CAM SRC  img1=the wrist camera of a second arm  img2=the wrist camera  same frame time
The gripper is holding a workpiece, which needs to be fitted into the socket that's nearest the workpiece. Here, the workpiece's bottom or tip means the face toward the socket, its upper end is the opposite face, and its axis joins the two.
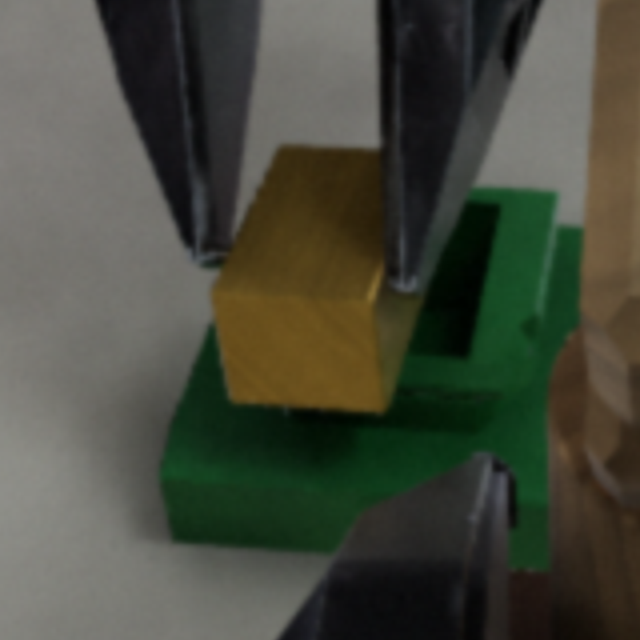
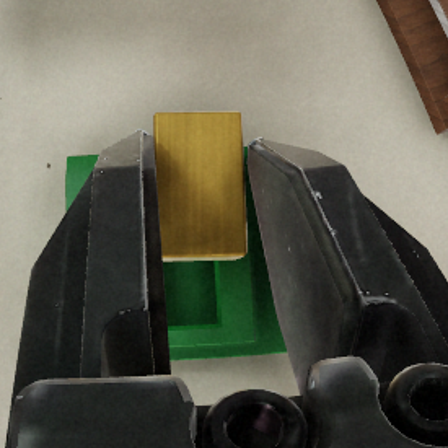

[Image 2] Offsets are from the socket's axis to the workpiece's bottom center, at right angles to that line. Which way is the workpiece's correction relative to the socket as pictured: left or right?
Left
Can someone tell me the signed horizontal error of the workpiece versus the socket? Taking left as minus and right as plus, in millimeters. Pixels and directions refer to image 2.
+4.3 mm
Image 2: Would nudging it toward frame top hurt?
Yes
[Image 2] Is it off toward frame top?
Yes
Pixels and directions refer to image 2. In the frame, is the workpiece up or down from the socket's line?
It's up from the line in the frame.
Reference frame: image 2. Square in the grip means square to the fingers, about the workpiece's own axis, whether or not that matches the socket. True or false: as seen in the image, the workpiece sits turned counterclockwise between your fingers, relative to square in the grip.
False
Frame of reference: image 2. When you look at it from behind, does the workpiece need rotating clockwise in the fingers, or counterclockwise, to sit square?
counterclockwise
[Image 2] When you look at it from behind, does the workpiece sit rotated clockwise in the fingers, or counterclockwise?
clockwise
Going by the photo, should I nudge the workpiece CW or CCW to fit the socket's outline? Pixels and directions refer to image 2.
Nudge it 2° CCW.
